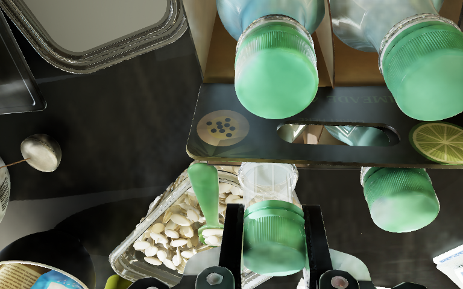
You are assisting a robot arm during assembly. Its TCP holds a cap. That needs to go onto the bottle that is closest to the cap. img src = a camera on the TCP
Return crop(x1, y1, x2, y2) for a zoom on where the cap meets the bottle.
crop(220, 179, 330, 289)
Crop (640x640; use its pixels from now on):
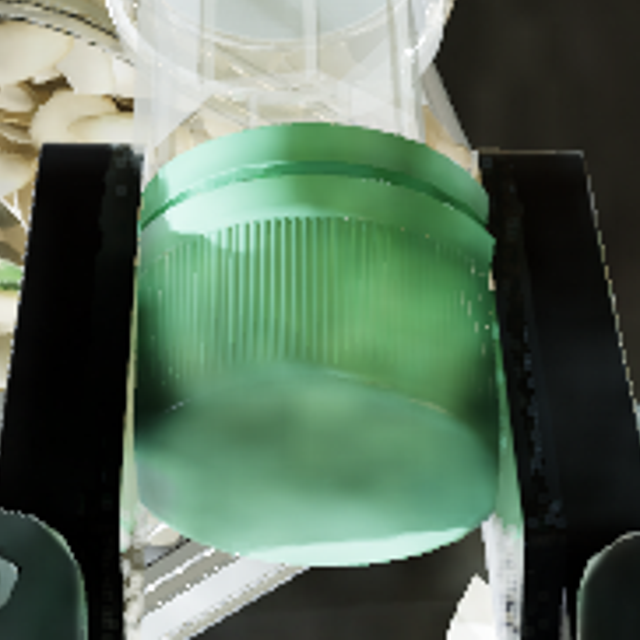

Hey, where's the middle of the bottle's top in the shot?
(281, 169)

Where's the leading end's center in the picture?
(312, 227)

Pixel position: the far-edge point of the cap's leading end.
(314, 324)

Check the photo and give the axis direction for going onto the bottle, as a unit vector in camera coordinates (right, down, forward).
[0.06, -0.65, 0.75]

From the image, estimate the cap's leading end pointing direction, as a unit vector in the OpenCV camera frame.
[0.06, -0.71, 0.70]

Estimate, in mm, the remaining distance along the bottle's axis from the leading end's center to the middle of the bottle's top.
3 mm

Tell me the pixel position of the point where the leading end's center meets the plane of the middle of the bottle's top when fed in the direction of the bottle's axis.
(311, 191)

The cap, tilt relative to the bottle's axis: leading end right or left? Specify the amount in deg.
0.5° right

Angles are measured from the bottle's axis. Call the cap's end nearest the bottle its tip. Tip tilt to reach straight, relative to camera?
4.6° away from the camera.

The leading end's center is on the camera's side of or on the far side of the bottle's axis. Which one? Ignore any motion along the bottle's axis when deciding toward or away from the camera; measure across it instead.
far side
